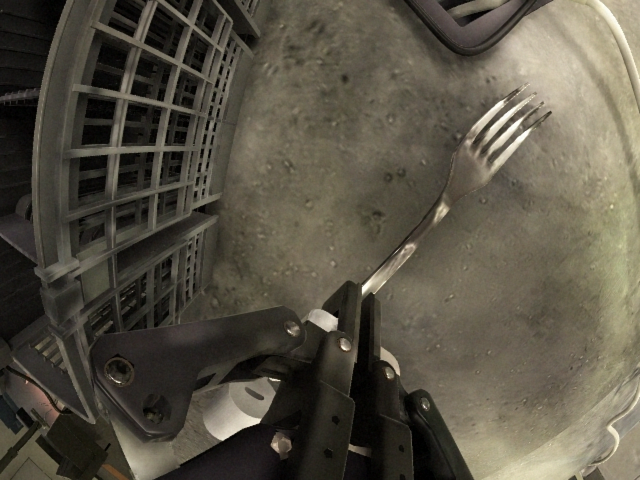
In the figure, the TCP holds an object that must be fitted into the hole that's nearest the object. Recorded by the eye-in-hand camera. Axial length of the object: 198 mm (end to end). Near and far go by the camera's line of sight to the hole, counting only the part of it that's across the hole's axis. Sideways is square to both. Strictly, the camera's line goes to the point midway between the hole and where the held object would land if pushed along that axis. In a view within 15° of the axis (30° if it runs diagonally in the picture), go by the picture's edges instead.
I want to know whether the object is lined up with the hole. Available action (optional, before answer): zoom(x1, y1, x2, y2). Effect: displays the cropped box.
zoom(200, 340, 300, 440)
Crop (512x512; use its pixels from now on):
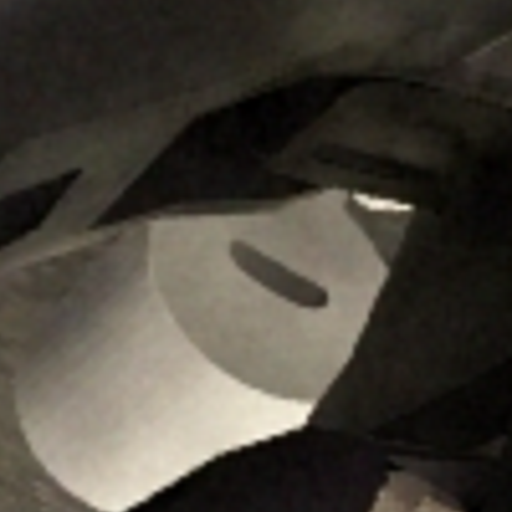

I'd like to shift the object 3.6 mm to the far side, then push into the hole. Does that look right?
Not yet. That move goes the wrong way. Shift the object 3.6 mm to the near side. Then guide it straight in.
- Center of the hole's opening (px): (277, 278)
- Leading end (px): (364, 199)
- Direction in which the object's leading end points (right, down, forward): [-0.62, 0.74, 0.28]
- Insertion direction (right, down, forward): [-0.60, 0.75, 0.27]
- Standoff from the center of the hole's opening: 17.2 mm
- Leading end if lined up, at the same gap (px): (348, 213)
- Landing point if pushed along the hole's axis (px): (293, 264)
